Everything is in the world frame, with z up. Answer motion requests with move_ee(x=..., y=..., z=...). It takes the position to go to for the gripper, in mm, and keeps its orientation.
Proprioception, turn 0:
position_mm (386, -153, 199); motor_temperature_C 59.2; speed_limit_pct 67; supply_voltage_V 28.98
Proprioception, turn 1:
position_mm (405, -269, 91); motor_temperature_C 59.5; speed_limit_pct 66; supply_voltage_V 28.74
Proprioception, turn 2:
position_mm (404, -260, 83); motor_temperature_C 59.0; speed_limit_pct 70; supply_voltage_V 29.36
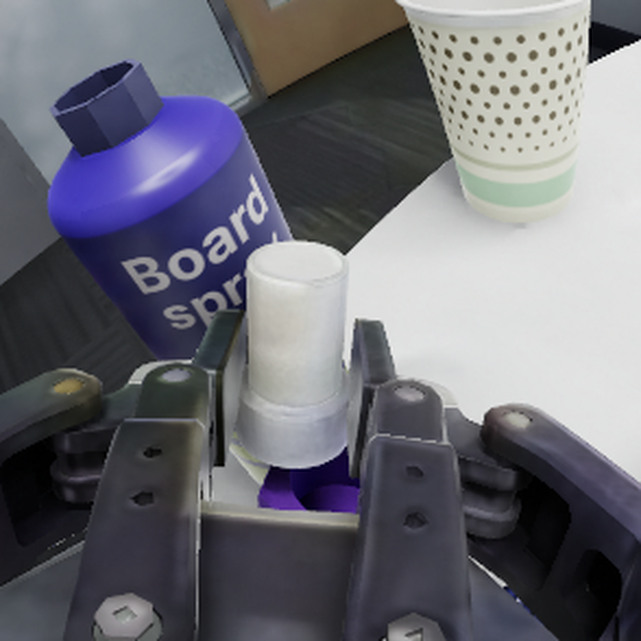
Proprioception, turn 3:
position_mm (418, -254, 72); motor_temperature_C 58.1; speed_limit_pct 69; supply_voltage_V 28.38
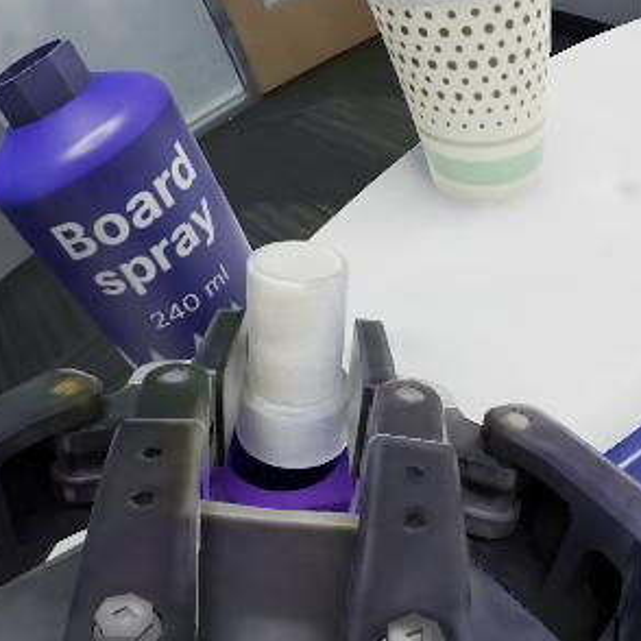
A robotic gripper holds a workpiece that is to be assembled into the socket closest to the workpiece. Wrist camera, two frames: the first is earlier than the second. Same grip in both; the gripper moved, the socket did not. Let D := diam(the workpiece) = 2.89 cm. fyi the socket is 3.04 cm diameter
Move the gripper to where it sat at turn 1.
move_ee(x=405, y=-269, z=91)
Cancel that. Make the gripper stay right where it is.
move_ee(x=418, y=-254, z=72)
